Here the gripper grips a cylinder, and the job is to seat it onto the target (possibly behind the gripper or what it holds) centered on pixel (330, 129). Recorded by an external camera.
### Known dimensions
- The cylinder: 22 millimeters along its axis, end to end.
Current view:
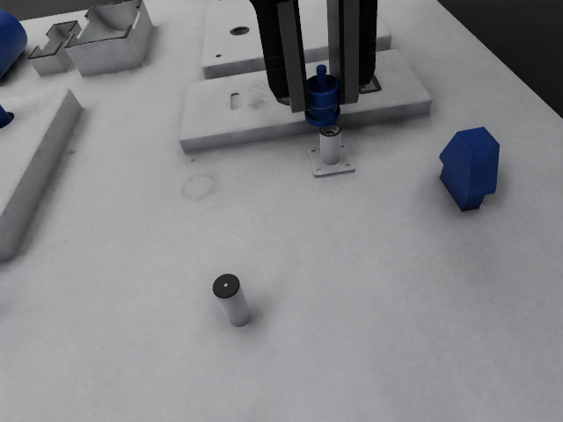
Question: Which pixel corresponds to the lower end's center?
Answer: [322, 116]

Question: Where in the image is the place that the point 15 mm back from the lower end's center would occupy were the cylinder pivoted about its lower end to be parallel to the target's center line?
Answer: [321, 82]

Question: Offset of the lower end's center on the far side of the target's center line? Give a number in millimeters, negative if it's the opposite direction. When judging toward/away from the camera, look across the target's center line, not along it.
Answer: 7.3

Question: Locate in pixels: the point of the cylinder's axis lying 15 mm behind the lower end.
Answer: [321, 84]

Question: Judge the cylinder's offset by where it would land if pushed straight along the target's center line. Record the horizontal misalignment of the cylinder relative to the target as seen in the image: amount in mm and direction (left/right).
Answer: 2.9 mm left

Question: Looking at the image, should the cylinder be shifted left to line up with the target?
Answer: No

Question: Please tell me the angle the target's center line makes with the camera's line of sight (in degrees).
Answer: 53

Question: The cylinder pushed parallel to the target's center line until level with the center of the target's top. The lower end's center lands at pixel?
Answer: [322, 118]

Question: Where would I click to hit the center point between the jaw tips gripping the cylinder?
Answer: [319, 82]

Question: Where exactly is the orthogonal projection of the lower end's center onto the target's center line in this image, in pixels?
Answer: [330, 126]
